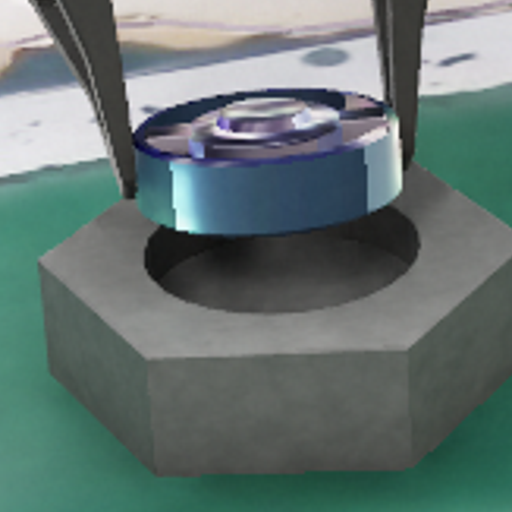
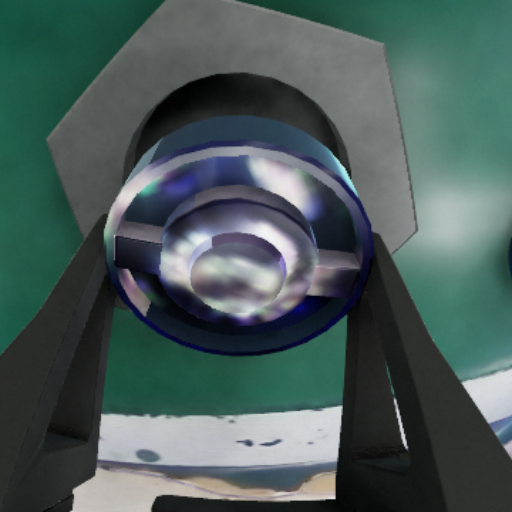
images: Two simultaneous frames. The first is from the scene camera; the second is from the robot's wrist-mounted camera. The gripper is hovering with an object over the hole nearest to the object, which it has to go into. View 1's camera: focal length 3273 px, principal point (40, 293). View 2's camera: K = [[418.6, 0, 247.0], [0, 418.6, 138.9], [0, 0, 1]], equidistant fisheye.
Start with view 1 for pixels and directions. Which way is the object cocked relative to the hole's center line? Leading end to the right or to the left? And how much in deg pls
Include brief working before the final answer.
Leading end at (269, 198)
20 mm back along its center line: (263, 120)
If it were straight, that would be at (264, 124)
The difference has a component of 1.1 px to the left
At about 4.12 px/mm, that's 1.1 / 4.12 = 0.3 mm
Its rear end leans asin(0.3 / 20) = 1° that way, so its leading end points to the right
Final answer: Right, 1 deg
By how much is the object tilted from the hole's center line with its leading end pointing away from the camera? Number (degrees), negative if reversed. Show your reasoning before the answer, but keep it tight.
Leading end at (269, 198)
20 mm back along its center line: (263, 120)
If it were straight, that would be at (264, 124)
The difference has a component of 5.5 px further from the camera
At about 1.74 px/mm, that's 5.5 / 1.74 = 3.2 mm
Its rear end leans asin(3.2 / 20) = 9° that way, so its leading end points nearer to the camera
Final answer: -9
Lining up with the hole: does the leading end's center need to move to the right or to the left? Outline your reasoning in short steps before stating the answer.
Leading end at (269, 198), hole at (281, 248)
Gap along the axis ≈ 10.3 mm
Pushed straight in, it lands at (271, 236)
Its miss has a component of 9.0 px to the left
Scale that way ≈ 4.07 px/mm
Offset = 9.0 / 4.07 = 2.2 mm
Final answer: Right
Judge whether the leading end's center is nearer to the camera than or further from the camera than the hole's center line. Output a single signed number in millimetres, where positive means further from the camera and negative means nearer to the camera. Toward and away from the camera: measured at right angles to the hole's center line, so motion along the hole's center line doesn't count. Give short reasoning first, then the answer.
View 1: leading end at (269, 198), hole at (281, 248)
View 2: leading end at (239, 227), hole at (236, 190)
Let g be the gap along the axis, d the offset away from view 1's camera, and s the offset to the right in view 1
s ≈ -2.2 mm
In view 1 it looks 12.3 mm out along the axis: 0.89 g + 0.46 d = 12.3
In view 2 it looks 10.1 mm out along the axis: 0.32 g + 0.93 d - 0.16 s = 10.1
Solving: g = 10.2 mm, d = 7.0 mm
Final answer: 7.0
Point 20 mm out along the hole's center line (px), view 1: (276, 174)
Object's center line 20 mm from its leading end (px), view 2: (237, 273)
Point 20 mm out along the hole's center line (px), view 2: (235, 216)
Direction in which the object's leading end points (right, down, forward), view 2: [0.00, -0.36, 0.93]
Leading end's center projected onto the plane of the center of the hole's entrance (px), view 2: (239, 213)
